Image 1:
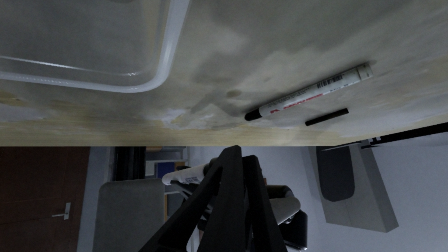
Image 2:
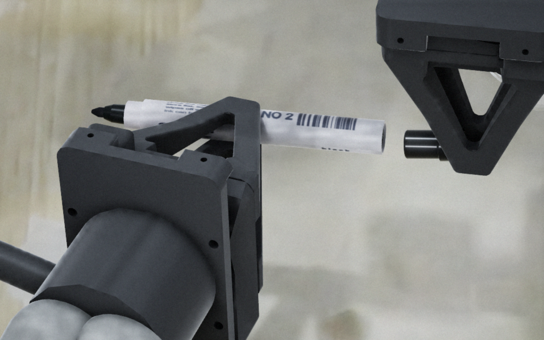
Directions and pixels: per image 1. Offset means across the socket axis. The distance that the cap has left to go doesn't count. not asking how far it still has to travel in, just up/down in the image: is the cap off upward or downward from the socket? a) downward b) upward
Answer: b
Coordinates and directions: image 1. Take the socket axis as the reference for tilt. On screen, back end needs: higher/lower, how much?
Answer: Higher, 5.6°
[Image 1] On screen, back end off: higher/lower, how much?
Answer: Lower, 5.6°
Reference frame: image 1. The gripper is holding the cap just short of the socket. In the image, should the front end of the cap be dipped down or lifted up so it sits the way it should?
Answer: down
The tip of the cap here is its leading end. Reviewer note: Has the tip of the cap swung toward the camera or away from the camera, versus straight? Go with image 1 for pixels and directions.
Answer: The tip has swung 3.3° away from the camera.
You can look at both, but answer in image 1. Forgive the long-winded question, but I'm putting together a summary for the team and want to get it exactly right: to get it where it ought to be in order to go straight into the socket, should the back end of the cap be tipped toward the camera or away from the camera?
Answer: Away
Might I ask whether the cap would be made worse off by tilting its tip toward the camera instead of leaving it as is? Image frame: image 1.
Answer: No
